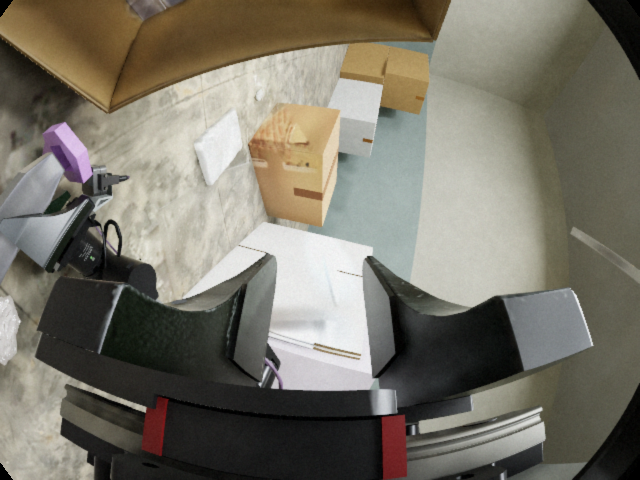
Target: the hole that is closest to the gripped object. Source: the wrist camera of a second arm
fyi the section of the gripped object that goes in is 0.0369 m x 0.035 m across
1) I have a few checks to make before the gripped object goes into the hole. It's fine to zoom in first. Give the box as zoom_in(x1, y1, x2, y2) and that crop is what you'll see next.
zoom_in(0, 110, 110, 220)
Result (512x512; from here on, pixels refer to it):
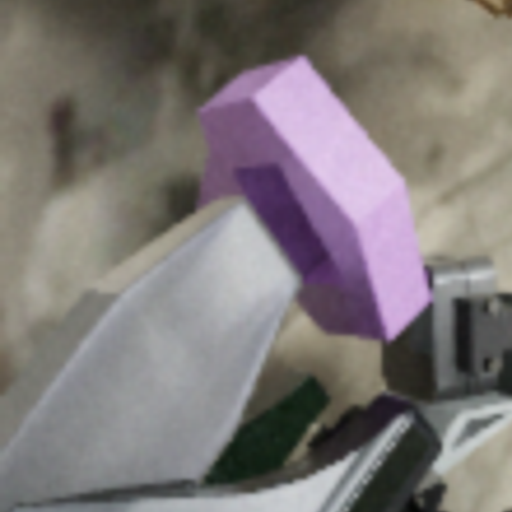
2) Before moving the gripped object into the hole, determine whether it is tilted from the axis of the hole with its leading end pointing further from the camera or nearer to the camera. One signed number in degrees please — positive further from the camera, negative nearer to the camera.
-2.6
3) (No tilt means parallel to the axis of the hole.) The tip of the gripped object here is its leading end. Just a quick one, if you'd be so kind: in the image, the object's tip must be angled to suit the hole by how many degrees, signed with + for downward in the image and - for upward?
+3.6°
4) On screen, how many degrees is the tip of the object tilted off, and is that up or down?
3.6°, up
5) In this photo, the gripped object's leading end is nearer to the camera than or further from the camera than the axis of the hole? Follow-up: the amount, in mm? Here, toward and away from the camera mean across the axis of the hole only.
Unclear from this view: somewhere between 10.0 mm nearer and 8.0 mm further. A closer look or another angle would help.
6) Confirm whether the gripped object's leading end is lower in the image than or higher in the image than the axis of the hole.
Higher
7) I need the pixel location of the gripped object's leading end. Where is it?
(259,239)
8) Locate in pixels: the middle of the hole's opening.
(287,227)
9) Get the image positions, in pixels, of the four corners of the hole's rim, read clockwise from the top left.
(230,169), (279,163), (349,287), (296,283)
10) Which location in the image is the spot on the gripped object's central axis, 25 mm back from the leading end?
(198,308)
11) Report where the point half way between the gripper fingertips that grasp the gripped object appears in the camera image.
(6,482)
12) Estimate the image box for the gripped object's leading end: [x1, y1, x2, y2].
[214, 194, 306, 282]
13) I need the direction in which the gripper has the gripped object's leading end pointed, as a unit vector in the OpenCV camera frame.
[0.28, -0.79, 0.54]
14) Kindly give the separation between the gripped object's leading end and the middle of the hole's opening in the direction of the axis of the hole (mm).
9.9
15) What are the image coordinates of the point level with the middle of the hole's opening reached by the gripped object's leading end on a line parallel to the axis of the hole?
(283,215)
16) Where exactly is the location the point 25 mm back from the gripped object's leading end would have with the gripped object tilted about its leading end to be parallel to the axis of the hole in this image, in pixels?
(196,303)
